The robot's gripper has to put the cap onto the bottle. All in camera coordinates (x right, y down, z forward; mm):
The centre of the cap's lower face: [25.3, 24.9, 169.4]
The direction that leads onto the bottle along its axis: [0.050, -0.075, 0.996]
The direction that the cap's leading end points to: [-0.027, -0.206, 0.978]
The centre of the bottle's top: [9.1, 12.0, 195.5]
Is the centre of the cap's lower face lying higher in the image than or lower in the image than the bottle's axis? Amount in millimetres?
Lower, 11 mm
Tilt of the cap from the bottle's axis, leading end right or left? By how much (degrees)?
Left, 4°
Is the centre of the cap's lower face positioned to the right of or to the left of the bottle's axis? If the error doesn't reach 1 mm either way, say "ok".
Right
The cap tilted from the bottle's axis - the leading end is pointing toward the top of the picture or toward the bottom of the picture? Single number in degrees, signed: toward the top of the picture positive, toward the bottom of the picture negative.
8
